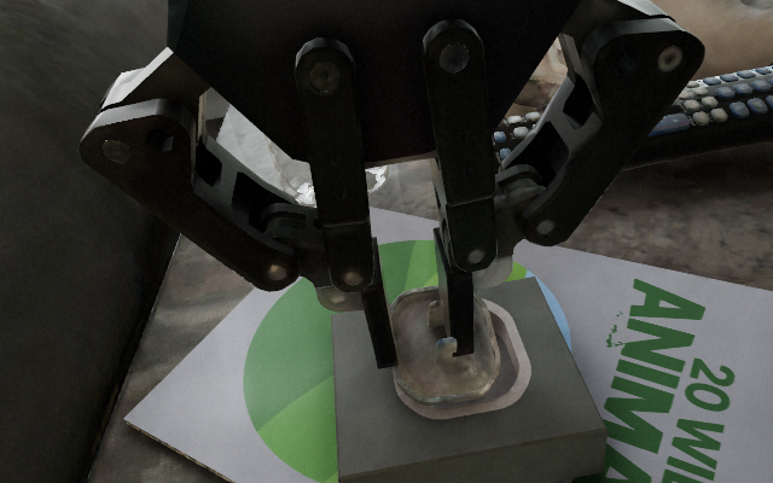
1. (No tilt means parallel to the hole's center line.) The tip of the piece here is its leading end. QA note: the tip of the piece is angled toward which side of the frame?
Left

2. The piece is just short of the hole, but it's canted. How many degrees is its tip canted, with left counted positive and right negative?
+5°

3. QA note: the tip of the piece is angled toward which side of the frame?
Left

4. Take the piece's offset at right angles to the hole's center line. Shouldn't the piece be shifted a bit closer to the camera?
No

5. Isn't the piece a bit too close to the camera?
Yes

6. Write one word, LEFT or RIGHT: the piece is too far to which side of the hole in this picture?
LEFT

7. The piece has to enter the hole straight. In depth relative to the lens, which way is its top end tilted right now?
Toward the lens

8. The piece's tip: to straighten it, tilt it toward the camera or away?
Toward, by 20°.

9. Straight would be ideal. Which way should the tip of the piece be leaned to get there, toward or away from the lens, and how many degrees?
Toward the lens, 20°
